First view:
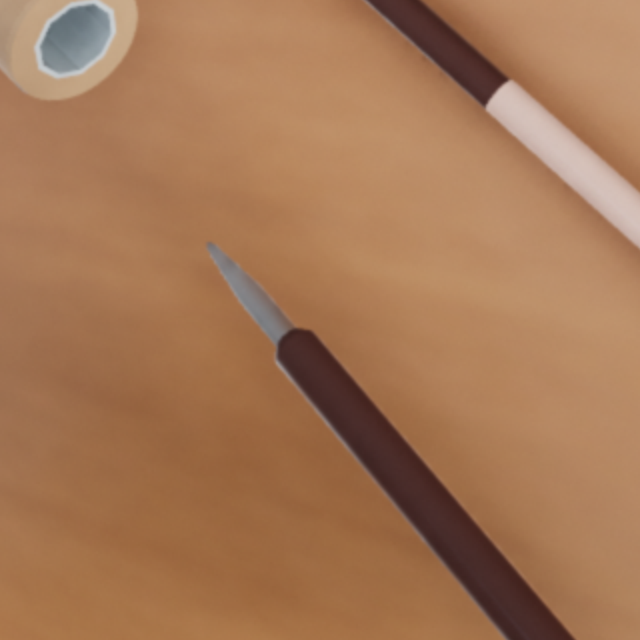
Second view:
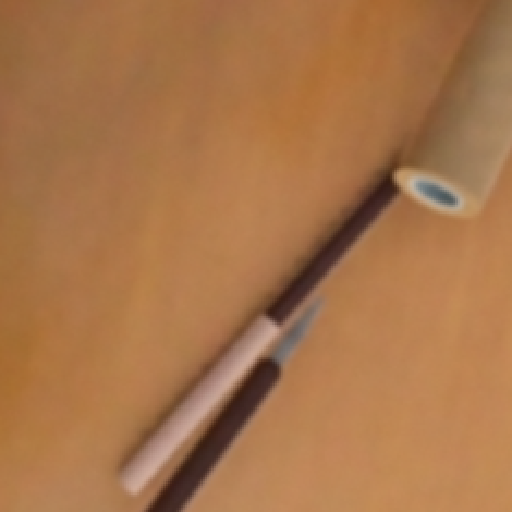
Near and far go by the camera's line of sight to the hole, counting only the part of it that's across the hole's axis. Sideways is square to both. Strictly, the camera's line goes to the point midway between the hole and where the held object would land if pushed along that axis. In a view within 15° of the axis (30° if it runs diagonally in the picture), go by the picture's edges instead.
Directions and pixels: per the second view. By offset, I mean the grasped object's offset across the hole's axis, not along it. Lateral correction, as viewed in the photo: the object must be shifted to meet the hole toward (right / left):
Right
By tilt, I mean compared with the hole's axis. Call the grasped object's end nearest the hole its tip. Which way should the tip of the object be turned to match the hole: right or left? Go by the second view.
Left
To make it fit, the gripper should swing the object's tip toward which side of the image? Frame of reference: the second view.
Left
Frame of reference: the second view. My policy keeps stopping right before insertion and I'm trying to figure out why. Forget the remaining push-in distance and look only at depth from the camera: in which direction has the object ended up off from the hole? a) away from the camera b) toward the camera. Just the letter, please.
b
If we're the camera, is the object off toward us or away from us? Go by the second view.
toward us
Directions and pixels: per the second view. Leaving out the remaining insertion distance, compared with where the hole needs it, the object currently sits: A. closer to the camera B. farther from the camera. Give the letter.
A
